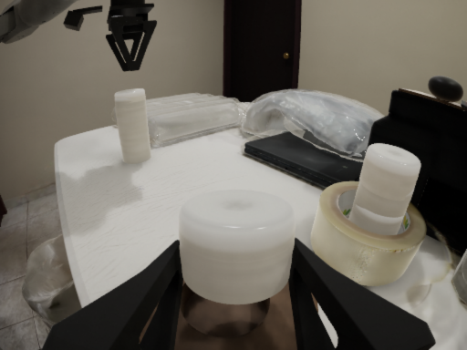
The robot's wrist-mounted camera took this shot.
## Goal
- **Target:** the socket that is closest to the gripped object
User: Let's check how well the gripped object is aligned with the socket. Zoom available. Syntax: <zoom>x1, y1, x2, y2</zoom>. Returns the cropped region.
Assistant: <zoom>120, 150, 320, 350</zoom>
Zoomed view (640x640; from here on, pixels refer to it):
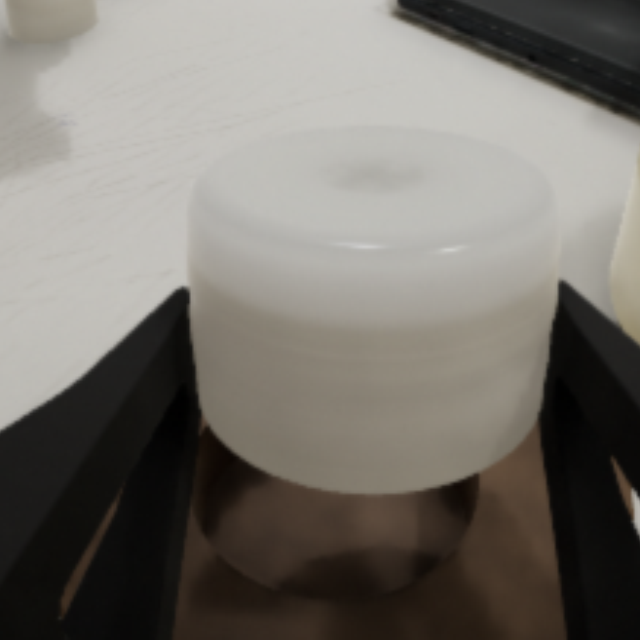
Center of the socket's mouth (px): (333, 472)
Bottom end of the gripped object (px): (370, 377)
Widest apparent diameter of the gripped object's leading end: 343 px
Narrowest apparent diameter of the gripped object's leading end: 197 px
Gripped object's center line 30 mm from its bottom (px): (373, 202)
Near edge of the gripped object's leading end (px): (374, 494)
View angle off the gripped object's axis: 55°
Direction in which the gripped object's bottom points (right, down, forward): [-0.01, 0.98, 0.22]
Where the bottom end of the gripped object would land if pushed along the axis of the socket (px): (366, 489)
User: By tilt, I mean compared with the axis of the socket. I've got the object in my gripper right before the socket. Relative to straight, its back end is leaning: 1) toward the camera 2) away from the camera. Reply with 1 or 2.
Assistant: 2
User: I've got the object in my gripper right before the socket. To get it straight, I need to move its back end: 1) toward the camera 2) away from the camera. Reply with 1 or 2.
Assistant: 1
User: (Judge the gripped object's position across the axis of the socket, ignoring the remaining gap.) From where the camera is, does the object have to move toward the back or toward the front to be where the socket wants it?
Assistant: back
